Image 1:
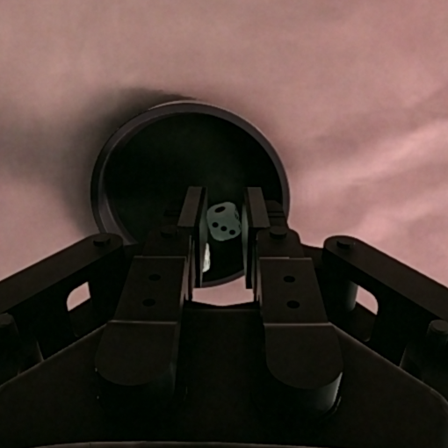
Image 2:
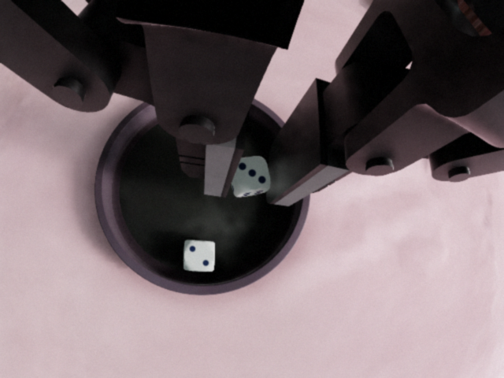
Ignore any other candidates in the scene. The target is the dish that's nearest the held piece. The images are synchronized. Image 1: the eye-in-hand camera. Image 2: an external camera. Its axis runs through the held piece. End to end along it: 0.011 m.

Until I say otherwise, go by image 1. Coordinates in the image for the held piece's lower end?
x=224, y=214

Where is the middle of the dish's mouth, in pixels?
x=188, y=204

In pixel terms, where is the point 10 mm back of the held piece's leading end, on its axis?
x=223, y=227

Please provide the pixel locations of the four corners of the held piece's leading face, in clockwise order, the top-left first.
x=207, y=206, x=233, y=199, x=241, y=222, x=215, y=228

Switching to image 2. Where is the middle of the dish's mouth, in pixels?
x=202, y=176

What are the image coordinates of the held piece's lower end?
x=246, y=180

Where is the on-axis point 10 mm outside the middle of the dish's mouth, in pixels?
x=203, y=166

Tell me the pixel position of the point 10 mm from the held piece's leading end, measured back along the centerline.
x=251, y=173

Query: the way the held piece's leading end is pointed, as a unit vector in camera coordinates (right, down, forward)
[-0.19, 0.18, 0.97]

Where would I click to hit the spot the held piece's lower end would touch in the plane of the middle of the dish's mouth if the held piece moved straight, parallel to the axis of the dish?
x=243, y=185

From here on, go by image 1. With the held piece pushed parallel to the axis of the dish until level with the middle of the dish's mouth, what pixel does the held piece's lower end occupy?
x=224, y=208

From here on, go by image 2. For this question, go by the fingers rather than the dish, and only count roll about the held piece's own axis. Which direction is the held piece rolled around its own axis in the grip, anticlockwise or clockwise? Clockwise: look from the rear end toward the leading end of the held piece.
Anticlockwise
